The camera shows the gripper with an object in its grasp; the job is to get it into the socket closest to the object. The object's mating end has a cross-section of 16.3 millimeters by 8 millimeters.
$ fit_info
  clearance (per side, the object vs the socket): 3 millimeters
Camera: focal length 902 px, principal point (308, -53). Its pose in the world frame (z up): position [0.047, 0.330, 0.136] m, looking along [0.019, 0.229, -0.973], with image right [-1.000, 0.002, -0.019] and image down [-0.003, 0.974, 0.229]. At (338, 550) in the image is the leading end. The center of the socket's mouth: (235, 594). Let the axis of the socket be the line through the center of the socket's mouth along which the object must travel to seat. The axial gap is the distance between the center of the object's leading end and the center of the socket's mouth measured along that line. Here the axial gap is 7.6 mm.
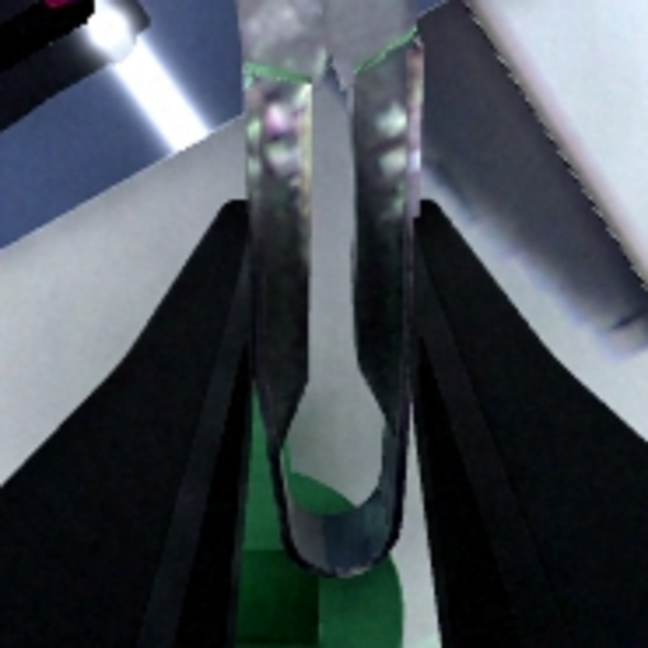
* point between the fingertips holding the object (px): (329, 238)
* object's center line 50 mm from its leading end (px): (336, 225)
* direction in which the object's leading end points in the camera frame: [0.02, 0.95, 0.31]
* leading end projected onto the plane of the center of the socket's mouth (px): (338, 596)
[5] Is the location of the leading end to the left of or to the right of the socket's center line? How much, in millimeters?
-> right, 13.7 mm
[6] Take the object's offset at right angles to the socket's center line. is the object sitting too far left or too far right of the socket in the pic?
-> too far right
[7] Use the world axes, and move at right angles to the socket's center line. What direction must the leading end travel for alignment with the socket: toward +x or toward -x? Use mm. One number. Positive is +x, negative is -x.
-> 13.7
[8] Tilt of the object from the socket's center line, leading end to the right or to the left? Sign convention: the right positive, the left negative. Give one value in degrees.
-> 1.0
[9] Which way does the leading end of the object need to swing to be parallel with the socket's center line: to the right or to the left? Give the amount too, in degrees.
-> left, 1.0°
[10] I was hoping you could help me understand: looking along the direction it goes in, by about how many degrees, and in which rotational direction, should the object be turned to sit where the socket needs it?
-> 6.4° clockwise
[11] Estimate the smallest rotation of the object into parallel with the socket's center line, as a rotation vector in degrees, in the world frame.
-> [5, 0, -1]
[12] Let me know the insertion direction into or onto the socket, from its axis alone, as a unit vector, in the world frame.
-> [0.00, 1.00, 0.00]
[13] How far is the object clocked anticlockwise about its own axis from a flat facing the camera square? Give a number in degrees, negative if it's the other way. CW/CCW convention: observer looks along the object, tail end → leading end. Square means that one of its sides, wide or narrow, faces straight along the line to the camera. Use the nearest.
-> 7.7
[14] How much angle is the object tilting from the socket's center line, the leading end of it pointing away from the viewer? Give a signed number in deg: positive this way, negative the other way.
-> 5.1
